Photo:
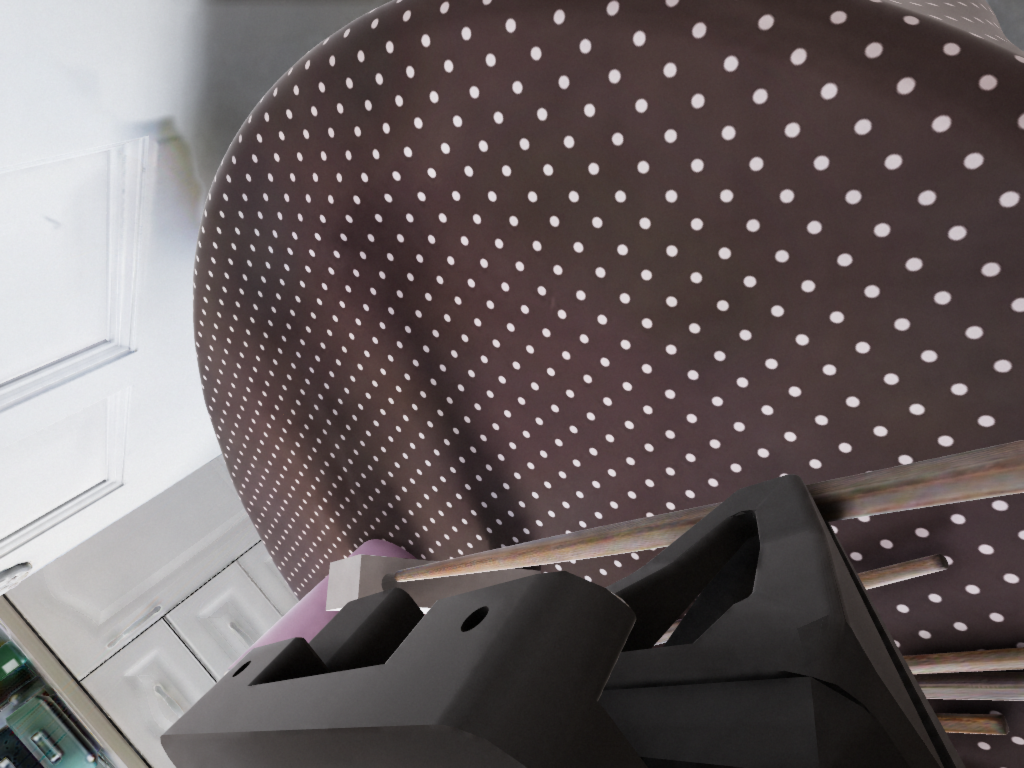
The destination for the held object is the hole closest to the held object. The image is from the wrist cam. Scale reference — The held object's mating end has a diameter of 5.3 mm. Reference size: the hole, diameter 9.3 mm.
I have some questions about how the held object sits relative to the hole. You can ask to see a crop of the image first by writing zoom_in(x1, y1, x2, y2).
zoom_in(340, 530, 440, 630)
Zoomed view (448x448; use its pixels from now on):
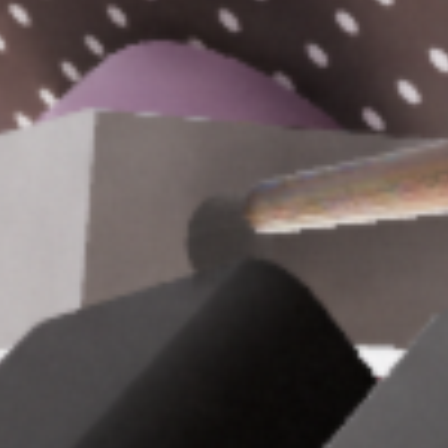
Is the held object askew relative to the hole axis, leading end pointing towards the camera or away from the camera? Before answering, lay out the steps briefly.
Leading end at [263, 207]
30 mm back along its center line: [415, 180]
If it were straight, that would be at [434, 170]
The difference has a component of 20.0 px towards the camera
At about 9.7 px/mm, that's 20.0 / 9.7 = 2.1 mm
Its tail end leans asin(2.1 / 30) = 4° that way, so its leading end points away from the camera
=> Away
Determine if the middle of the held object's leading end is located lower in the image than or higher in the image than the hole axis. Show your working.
Leading end at [263, 207], hole at [229, 241]
Gap along the axis ≈ 3.9 mm
Pushed straight in, it lands at [243, 211]
Its miss has a component of 26.3 px up in the image
Scale that way ≈ 10.78 px/mm
Offset = 26.3 / 10.78 = 2.4 mm
=> Higher
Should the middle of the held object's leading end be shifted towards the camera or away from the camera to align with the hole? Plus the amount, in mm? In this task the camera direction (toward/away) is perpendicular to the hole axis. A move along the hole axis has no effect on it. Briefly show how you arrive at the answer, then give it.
Leading end at [263, 207], hole at [229, 241]
Gap along the axis ≈ 3.9 mm
Pushed straight in, it lands at [243, 211]
Its miss has a component of 18.2 px away from the camera
Scale that way ≈ 9.32 px/mm
Offset = 18.2 / 9.32 = 2.0 mm
=> Towards, 2.0 mm
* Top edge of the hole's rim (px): [222, 190]
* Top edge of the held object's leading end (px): [260, 181]
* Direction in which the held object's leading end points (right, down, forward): [-0.58, 0.31, 0.76]
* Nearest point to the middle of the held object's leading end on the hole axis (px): [249, 237]
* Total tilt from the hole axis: 4°
